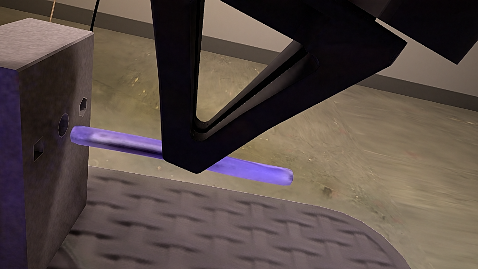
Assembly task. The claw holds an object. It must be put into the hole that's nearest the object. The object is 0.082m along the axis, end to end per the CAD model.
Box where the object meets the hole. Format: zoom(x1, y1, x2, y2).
zoom(50, 80, 160, 190)
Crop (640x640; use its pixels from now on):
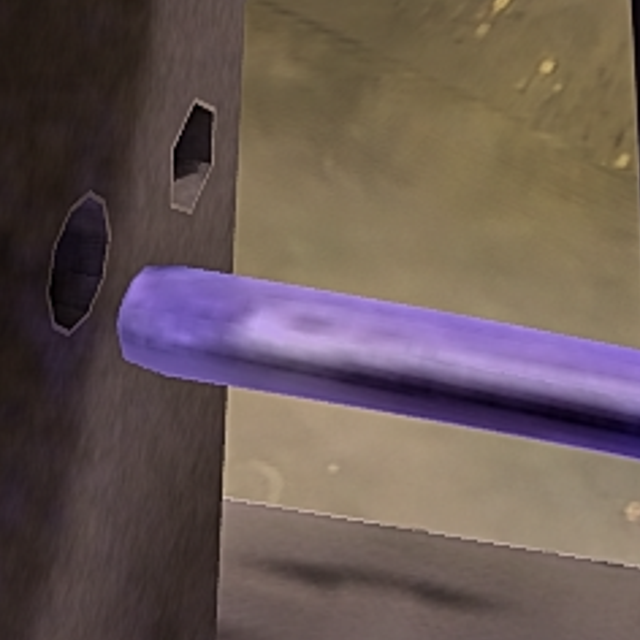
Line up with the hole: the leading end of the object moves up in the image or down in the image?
up
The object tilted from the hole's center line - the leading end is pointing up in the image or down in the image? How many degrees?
0°
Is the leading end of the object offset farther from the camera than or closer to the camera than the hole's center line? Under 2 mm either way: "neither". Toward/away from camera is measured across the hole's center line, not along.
neither
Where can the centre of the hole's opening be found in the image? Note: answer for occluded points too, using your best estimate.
(79, 263)
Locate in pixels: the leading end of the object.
(127, 311)
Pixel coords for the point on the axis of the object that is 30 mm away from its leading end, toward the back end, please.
(612, 410)
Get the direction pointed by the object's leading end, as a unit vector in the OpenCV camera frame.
[-0.97, -0.21, -0.09]
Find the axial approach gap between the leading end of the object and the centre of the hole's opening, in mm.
2.9 mm
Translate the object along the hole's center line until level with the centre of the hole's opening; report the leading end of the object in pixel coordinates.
(78, 302)
